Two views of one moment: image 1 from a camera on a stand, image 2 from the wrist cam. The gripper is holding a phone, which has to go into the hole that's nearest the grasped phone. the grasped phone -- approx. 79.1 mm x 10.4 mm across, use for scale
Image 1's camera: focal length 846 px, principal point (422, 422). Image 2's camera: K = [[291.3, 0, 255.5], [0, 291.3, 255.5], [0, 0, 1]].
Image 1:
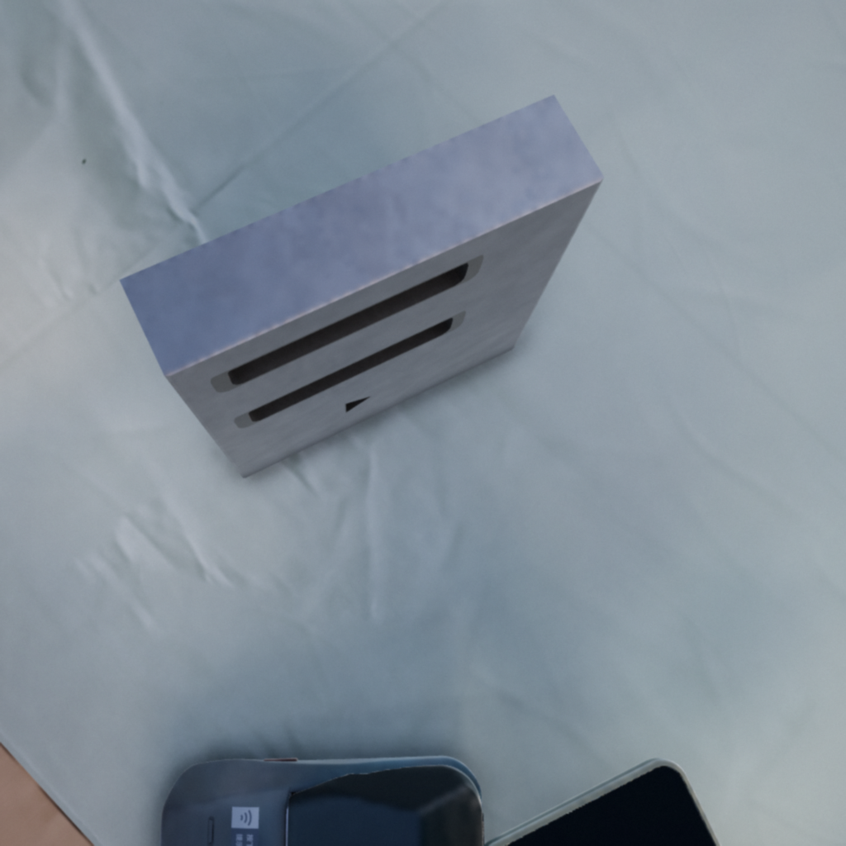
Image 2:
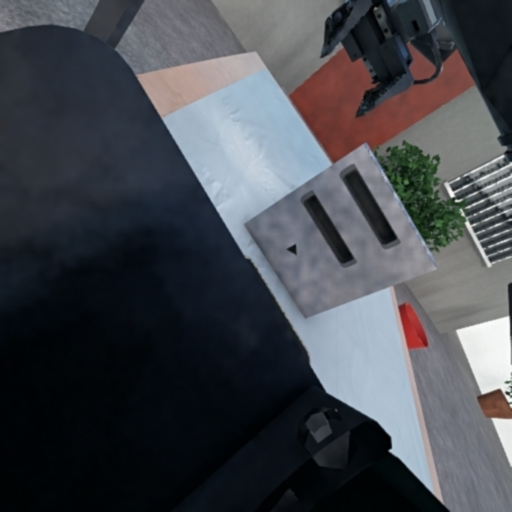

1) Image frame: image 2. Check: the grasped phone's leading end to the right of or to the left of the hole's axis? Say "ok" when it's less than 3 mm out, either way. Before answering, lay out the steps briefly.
Leading end at (275, 308), hole at (328, 230)
Gap along the axis ≈ 170.6 mm
Pushed straight in, it lands at (326, 230)
Its miss has a component of 1.5 px to the left
Scale that way ≈ 0.91 px/mm
Offset = 1.5 / 0.91 = 1.6 mm
Answer: ok

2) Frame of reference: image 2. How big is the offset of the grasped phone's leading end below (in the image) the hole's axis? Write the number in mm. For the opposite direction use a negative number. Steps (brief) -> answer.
Leading end at (275, 308), hole at (328, 230)
Gap along the axis ≈ 170.6 mm
Pushed straight in, it lands at (326, 230)
Its miss has a component of 0.3 px toward the top of the picture
Scale that way ≈ 0.86 px/mm
Offset = 0.3 / 0.86 = 0.3 mm
Answer: -0.3

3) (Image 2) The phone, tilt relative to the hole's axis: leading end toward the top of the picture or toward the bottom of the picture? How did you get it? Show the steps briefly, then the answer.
Leading end at (275, 308)
10 mm back along its center line: (269, 315)
If it were straight, that would be at (269, 316)
The difference has a component of 0.9 px toward the top of the picture
At about 1.42 px/mm, that's 0.9 / 1.42 = 0.6 mm
Its rear end leans asin(0.6 / 10) = 3° that way, so its leading end points toward the bottom of the picture
Answer: Down

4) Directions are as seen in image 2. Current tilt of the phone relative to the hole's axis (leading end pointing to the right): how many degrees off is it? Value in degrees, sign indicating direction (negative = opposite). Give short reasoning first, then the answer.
Leading end at (275, 308)
10 mm back along its center line: (269, 315)
If it were straight, that would be at (269, 316)
The difference has a component of 0.1 px to the left
At about 1.63 px/mm, that's 0.1 / 1.63 = 0.1 mm
Its rear end leans asin(0.1 / 10) = 1° that way, so its leading end points to the right
Answer: 1

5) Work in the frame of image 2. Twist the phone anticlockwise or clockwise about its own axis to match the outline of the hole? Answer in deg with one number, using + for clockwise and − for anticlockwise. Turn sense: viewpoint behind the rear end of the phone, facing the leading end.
0

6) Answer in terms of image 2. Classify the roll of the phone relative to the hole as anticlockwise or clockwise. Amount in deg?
0°

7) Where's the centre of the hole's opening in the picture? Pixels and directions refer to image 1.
(353, 370)

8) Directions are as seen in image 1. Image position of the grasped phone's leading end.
(571, 800)

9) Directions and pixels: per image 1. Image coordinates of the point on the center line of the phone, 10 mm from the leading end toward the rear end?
(584, 829)

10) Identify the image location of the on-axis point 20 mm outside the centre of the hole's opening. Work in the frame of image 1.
(376, 416)

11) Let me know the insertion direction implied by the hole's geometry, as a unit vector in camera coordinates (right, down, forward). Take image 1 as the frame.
[-0.46, -0.87, 0.18]

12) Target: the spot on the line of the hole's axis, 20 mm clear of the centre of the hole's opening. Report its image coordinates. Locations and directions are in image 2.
(324, 235)

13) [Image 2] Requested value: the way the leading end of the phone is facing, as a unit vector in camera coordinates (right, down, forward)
[0.40, -0.30, 0.87]

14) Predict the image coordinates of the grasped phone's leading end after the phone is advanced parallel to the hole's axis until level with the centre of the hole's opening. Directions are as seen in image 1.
(350, 372)

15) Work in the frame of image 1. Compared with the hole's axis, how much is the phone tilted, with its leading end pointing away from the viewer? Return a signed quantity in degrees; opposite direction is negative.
2
